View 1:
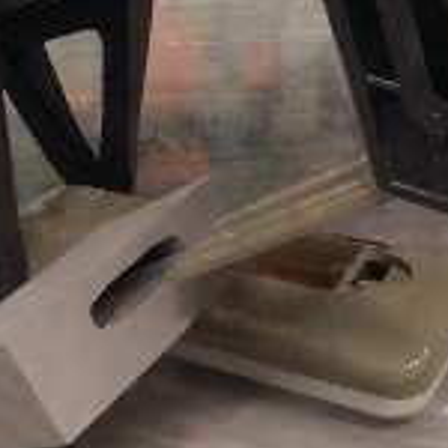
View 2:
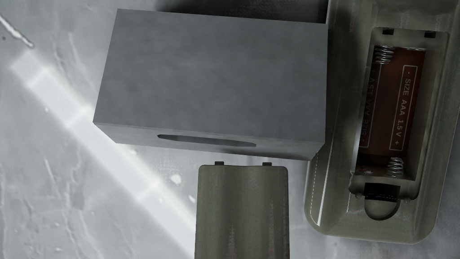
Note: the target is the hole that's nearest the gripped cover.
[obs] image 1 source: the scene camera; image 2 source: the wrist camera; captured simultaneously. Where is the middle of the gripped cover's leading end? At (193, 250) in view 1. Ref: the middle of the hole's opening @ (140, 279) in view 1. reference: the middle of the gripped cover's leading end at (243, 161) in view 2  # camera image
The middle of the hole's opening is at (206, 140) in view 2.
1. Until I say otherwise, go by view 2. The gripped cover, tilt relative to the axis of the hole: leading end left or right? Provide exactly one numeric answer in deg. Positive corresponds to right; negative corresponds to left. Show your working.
Leading end at (243, 161)
20 mm back along its center line: (242, 236)
If it were straight, that would be at (236, 235)
The difference has a component of 5.9 px right
At about 3.82 px/mm, that's 5.9 / 3.82 = 1.5 mm
Its tail end leans asin(1.5 / 20) = 4° that way, so its leading end points left
Answer: -4
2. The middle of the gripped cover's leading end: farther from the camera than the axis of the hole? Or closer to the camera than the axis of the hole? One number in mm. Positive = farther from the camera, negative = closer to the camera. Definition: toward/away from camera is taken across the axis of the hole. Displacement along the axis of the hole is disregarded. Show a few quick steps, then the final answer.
View 2: leading end at (243, 161), hole at (206, 140)
View 1: leading end at (193, 250), hole at (140, 279)
Let g be the gap along the axis, d the offset away from view 2's camera, and s the offset to the right in view 2
s ≈ 10.7 mm
In view 2 it looks 4.4 mm out along the axis: 0.96 g + 0.27 d - 0.01 s = 4.4
In view 1 it looks -1.5 mm across the axis (down is positive): 0.98 d - 0.21 s = -1.5
Solving: g = 4.5 mm, d = 0.8 mm
Answer: 0.8
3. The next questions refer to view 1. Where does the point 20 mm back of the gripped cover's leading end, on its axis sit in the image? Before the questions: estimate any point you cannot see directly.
(283, 215)
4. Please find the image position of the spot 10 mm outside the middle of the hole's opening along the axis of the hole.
(180, 264)
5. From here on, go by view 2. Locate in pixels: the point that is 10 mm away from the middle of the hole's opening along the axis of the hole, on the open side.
(202, 176)
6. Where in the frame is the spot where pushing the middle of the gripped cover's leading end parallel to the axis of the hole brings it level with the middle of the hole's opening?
(244, 145)
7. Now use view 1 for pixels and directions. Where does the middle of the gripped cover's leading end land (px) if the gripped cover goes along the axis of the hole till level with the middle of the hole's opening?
(176, 257)
